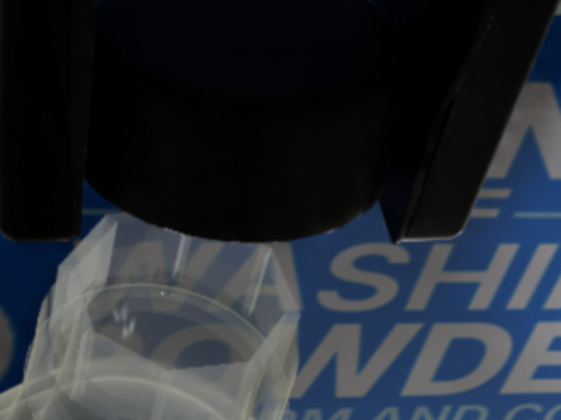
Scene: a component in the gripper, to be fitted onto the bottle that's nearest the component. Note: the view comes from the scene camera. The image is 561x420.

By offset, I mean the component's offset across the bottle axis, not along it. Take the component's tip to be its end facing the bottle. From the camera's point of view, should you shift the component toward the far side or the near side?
The near side
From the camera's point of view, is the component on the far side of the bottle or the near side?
The far side
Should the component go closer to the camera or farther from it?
Closer
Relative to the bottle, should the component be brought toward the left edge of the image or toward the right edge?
It should be brought toward the left edge.
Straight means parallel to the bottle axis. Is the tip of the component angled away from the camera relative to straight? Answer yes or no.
no
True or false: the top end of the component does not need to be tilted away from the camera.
True
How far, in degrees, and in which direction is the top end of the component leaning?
7.1° to the left
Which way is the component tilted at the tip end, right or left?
Right
